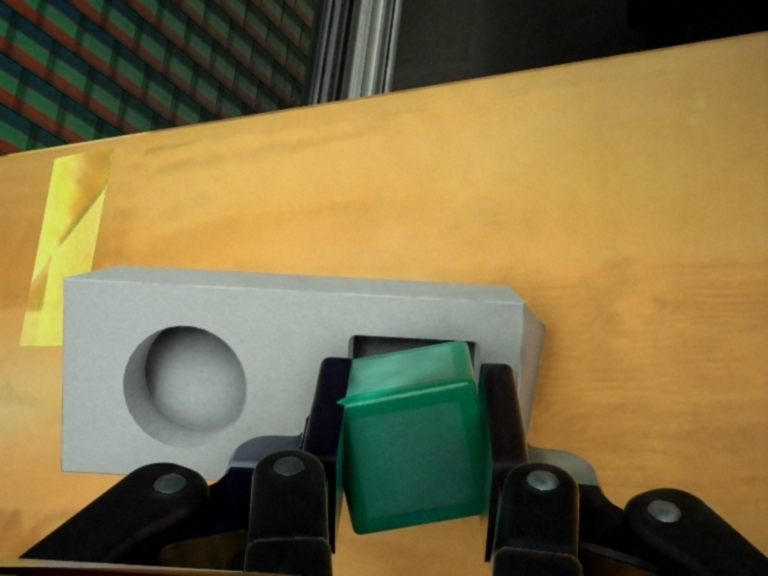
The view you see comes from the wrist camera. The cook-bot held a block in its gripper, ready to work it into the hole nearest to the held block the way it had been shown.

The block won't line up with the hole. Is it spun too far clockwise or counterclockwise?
It's spun 14° too far counterclockwise.
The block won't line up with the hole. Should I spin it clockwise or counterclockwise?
Spin it 14° clockwise.
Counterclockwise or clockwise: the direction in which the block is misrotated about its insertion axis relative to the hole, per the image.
counterclockwise
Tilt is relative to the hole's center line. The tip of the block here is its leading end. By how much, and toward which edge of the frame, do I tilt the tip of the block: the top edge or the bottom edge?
6° toward the bottom edge
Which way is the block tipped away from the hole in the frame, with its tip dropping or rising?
rising
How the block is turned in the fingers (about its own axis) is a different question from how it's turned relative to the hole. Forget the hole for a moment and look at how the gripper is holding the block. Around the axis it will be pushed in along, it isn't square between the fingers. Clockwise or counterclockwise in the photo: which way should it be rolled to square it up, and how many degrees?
clockwise, 14 degrees
